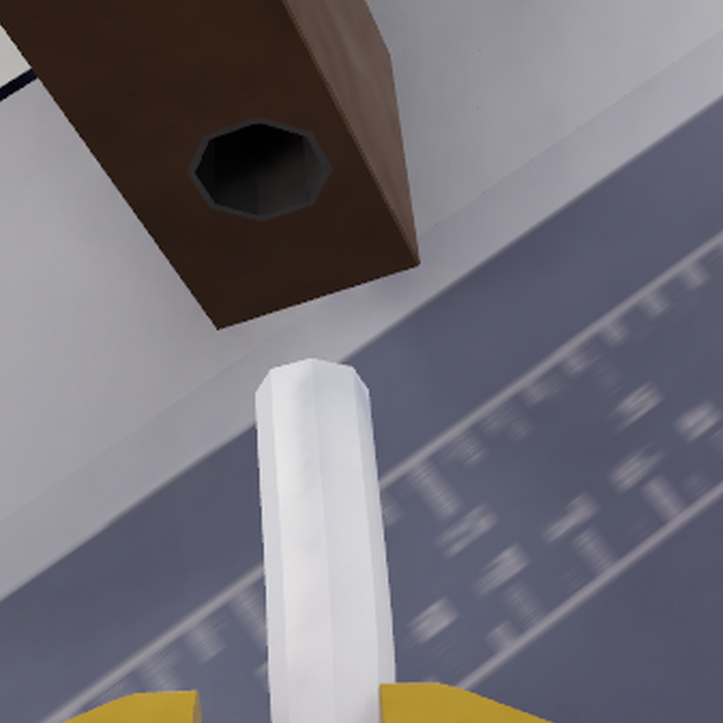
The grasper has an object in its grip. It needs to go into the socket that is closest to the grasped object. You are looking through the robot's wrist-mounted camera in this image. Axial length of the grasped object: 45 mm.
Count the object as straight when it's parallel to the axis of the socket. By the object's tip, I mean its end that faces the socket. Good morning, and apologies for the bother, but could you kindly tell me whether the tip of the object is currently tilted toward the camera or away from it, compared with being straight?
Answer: Toward

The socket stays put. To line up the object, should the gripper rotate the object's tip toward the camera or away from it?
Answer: Rotate the tip 6° away from the camera.

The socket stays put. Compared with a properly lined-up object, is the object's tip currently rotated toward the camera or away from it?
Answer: The tip is rotated 6° toward the camera.

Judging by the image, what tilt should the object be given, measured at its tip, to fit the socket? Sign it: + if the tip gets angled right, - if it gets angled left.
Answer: -2°

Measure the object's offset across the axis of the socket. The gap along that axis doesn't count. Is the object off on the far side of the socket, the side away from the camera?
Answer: No

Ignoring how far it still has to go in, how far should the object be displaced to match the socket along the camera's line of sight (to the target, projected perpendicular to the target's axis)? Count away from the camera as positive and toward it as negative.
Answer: +4.3 mm

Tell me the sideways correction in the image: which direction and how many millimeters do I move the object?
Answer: Left, 3.1 mm
